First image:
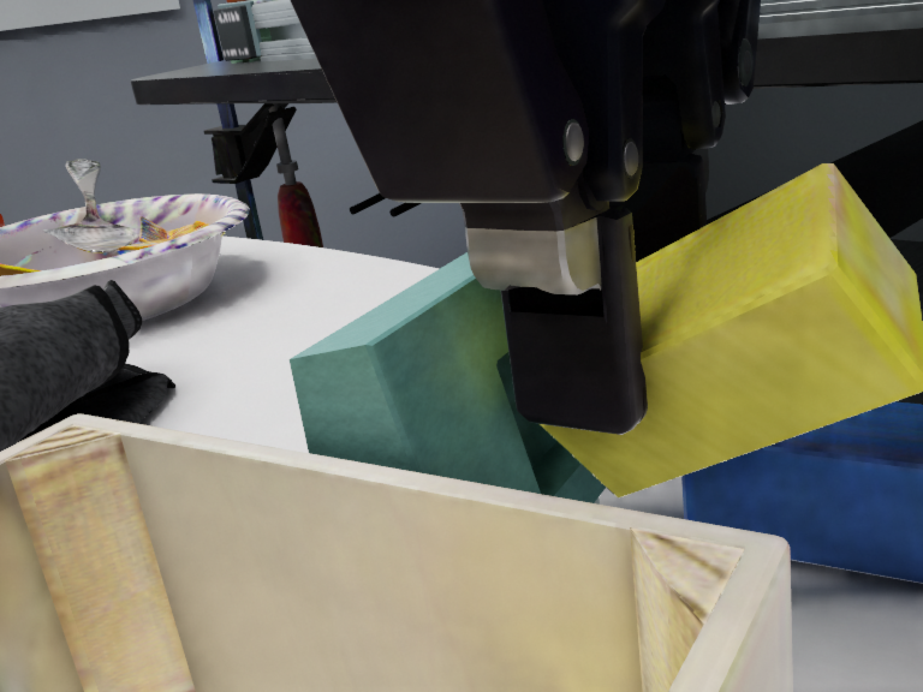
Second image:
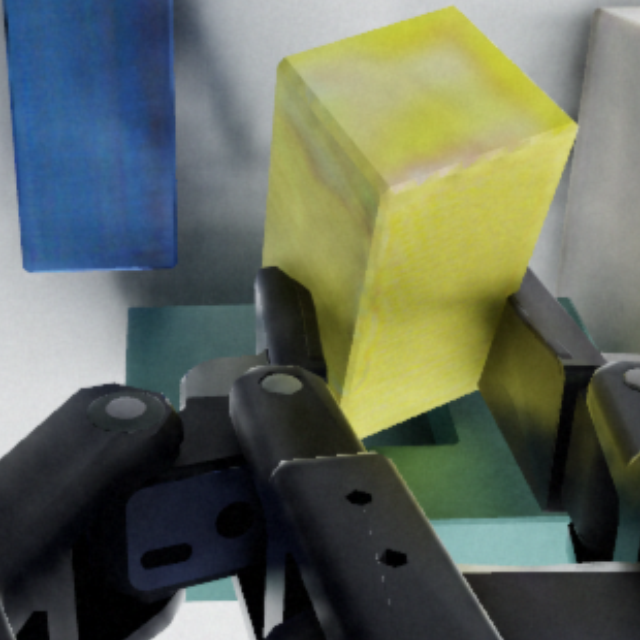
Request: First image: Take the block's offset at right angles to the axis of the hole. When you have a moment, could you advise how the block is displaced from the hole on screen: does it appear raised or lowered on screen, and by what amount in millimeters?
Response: Lowered, 0.7 mm

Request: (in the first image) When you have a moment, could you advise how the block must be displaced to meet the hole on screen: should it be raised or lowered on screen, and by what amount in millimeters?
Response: Raised, 0.7 mm

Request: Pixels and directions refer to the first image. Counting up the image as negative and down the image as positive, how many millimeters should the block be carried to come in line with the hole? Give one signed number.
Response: -0.7 mm

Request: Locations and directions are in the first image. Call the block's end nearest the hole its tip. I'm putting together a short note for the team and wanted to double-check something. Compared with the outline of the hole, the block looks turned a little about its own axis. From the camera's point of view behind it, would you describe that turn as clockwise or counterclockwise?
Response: Counterclockwise

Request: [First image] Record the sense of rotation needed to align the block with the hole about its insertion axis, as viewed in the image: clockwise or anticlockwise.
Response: clockwise

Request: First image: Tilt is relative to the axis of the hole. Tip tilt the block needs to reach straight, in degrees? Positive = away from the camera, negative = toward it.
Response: -5.2°

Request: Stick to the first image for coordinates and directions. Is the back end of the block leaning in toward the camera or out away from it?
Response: toward

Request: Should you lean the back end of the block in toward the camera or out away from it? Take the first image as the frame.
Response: away

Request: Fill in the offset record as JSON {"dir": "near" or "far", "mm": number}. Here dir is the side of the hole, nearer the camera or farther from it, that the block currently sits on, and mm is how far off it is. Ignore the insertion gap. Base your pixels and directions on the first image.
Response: {"dir": "near", "mm": 1.8}

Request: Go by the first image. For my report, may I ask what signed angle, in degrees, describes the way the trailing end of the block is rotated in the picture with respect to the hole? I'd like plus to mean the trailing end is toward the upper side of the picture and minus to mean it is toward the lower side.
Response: +14.2°

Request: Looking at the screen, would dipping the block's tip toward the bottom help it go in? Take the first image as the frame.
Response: No

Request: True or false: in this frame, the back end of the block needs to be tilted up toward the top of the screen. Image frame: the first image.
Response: False

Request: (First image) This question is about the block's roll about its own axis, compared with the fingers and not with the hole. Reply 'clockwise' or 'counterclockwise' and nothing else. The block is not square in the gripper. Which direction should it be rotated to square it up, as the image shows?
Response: clockwise

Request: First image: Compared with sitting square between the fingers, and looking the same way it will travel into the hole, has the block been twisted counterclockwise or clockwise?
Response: counterclockwise

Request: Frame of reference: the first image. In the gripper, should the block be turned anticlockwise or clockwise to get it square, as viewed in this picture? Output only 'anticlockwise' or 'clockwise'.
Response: clockwise
